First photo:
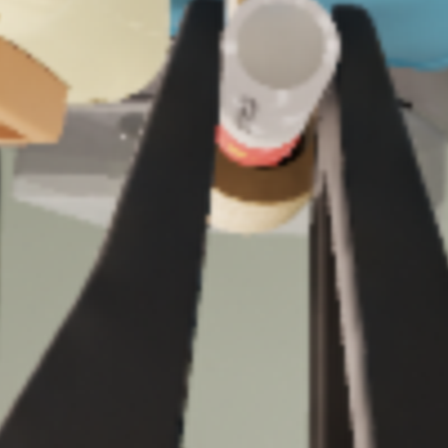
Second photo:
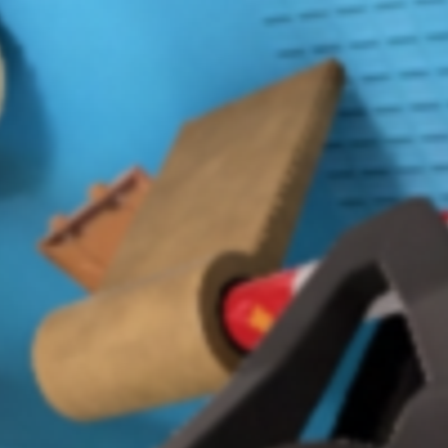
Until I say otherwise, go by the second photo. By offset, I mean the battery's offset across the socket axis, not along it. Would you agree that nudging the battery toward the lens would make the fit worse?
Yes
